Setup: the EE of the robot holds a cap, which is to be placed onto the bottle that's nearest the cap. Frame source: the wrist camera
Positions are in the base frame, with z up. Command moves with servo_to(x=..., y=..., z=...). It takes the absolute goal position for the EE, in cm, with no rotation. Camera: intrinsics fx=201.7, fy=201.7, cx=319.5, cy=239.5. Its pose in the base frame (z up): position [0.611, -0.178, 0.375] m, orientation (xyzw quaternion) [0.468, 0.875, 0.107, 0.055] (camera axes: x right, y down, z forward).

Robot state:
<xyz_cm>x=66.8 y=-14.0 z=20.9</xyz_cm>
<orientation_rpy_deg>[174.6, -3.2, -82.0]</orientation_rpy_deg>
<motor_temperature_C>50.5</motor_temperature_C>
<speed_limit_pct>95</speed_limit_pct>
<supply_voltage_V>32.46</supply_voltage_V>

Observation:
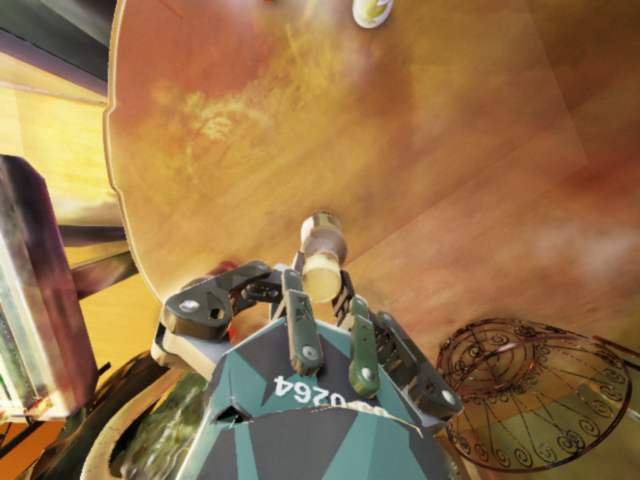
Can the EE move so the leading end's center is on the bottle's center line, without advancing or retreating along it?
servo_to(x=66.5, y=-13.6, z=20.9)
